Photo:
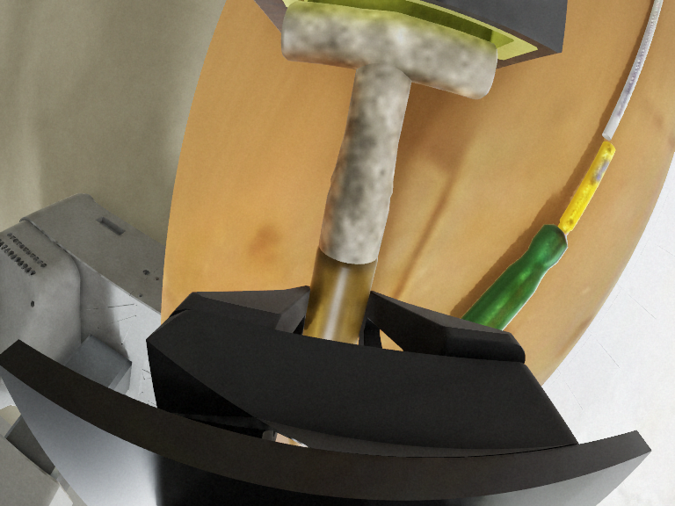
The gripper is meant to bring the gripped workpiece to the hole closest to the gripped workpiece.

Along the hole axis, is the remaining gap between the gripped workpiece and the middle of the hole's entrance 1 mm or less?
Yes
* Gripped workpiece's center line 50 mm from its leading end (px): (365, 165)
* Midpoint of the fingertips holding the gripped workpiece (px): (336, 302)
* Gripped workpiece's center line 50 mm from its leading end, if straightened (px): (363, 166)
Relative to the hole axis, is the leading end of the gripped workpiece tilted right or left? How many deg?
Left, 0.8°
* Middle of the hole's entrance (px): (406, 14)
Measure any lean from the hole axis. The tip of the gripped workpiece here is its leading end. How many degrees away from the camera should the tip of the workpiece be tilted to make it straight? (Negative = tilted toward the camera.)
4.2°
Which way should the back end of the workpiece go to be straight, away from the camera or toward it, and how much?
Toward the camera, 4.2 degrees.
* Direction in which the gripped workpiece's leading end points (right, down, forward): [0.17, -0.87, -0.47]
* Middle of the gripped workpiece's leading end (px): (395, 14)
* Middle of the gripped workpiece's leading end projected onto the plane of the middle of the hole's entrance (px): (396, 12)
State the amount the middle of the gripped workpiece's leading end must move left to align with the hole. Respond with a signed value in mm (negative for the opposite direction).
-3
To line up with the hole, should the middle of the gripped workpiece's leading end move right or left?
Right
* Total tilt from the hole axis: 4.3°
